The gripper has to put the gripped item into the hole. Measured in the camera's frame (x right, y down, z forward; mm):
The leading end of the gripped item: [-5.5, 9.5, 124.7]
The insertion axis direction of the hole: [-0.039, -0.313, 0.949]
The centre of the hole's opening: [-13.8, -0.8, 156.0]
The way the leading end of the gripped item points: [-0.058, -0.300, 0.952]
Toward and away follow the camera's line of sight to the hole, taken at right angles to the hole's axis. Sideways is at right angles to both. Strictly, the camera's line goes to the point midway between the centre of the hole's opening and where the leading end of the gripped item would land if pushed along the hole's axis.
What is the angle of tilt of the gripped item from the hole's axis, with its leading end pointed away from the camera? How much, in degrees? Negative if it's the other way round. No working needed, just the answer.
1
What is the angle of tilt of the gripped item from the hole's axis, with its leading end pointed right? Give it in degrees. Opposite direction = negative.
-1
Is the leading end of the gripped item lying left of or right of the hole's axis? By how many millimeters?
6.9 mm right
